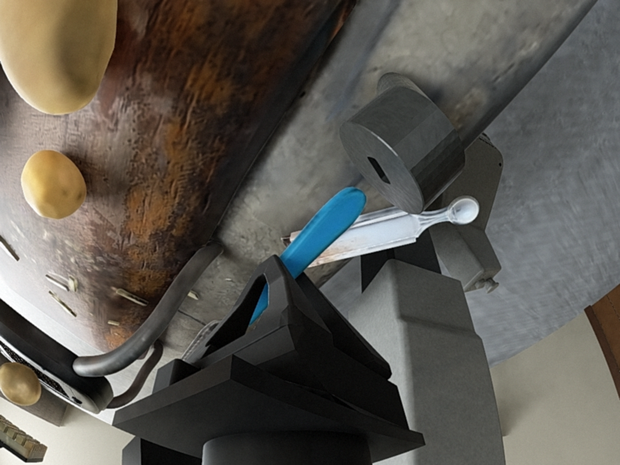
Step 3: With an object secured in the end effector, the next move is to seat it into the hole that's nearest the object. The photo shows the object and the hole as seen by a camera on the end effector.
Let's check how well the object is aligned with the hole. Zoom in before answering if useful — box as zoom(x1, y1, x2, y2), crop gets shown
zoom(250, 130, 430, 310)
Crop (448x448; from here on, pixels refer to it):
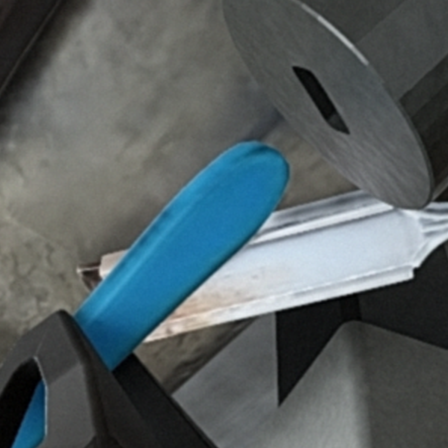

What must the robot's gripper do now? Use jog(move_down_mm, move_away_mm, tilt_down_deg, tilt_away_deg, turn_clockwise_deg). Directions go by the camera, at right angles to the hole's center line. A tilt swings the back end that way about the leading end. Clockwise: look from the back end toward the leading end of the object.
jog(-1.7, -8.7, -5, 0, 1)
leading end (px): (276, 151)
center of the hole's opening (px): (321, 100)
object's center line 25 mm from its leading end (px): (199, 232)
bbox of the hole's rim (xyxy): [291, 66, 350, 134]
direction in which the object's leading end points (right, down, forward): [0.69, -0.73, 0.02]
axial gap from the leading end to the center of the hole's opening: 13 mm
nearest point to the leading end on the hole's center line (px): (278, 139)
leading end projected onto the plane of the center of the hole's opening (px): (317, 114)
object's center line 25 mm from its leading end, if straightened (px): (193, 225)
